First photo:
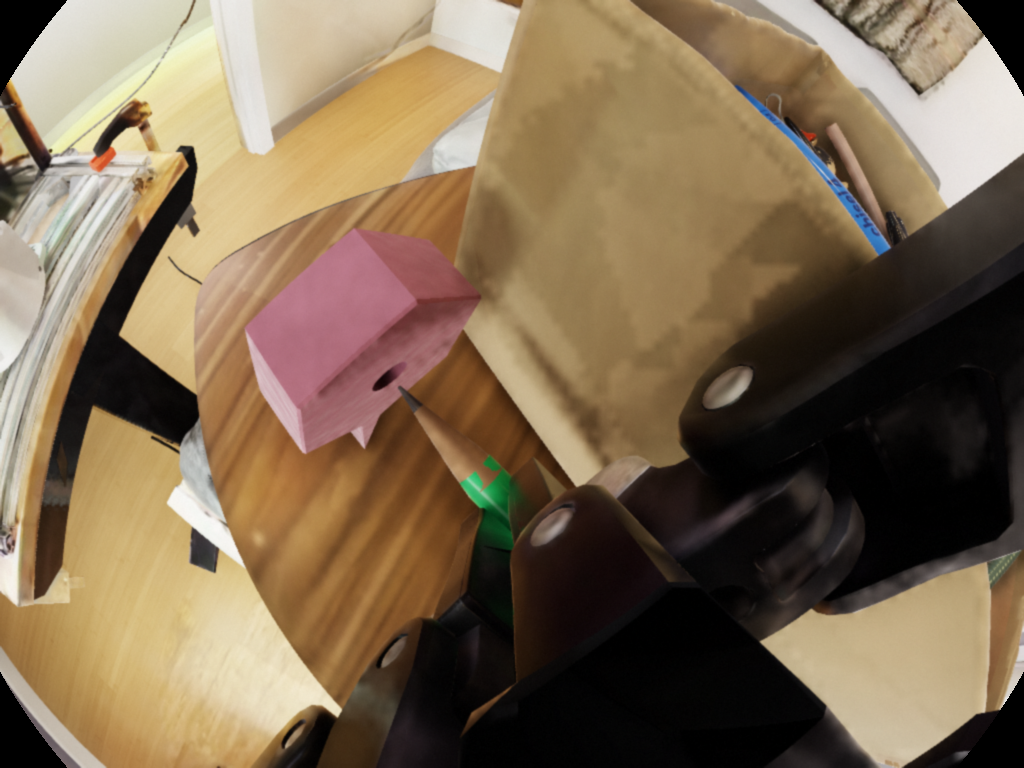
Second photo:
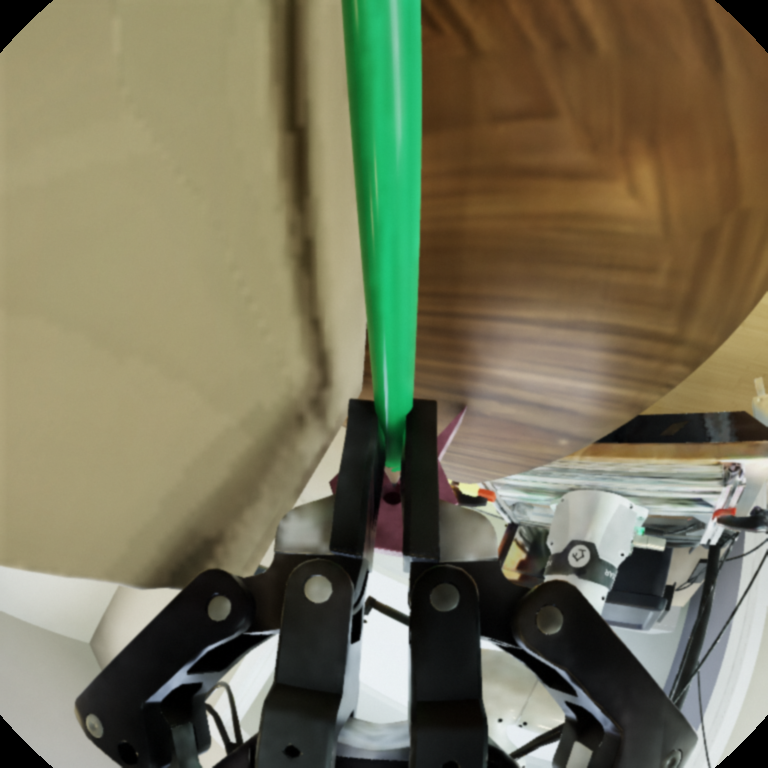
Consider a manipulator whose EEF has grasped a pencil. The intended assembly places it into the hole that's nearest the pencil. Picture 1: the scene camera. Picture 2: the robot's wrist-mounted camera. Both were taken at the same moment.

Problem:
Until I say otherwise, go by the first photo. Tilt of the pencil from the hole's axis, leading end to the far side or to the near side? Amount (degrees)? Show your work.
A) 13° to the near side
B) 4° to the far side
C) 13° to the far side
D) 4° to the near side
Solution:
If it were straight, the pencil would be seen about 77° from end-on
It's seen about 81° from end-on
Its tail end leans 81 - 77 = 4° to the far side, so its leading end points to the near side
Answer: D

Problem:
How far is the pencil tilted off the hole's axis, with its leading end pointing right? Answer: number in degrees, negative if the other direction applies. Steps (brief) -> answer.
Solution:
Leading end at (398, 386)
20 mm back along its center line: (468, 462)
If it were straight, that would be at (466, 465)
The difference has a component of 3.7 px right
At about 5.23 px/mm, that's 3.7 / 5.23 = 0.7 mm
Its tail end leans asin(0.7 / 20) = 2° that way, so its leading end points left
Answer: -2

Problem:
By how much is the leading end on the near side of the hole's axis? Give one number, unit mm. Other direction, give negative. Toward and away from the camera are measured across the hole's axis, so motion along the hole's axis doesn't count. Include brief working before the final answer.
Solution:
The first photo: leading end at (398, 386), hole at (389, 376)
The second photo: leading end at (394, 486), hole at (393, 493)
Let g be the gap along the axis, d the offset away from the first photo's camera, and s the offset to the right in the first photo
s ≈ 0.1 mm
In the first photo it looks 2.5 mm out along the axis: 0.96 g + 0.26 d = 2.5
In the second photo it looks 2.3 mm out along the axis: 0.28 g + 0.93 d + 0.24 s = 2.3
Solving: g = 2.1 mm, d = 1.8 mm
Answer: -1.8
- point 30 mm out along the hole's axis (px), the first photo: (494, 498)
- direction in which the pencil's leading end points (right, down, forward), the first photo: [-0.68, -0.73, -0.02]
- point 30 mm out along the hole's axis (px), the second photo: (393, 462)
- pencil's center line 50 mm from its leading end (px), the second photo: (392, 403)
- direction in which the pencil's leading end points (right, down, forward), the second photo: [0.03, 0.63, 0.78]
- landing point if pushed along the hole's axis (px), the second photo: (394, 488)
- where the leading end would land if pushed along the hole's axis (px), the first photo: (391, 378)

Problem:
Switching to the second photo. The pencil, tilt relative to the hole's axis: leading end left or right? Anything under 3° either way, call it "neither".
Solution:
neither
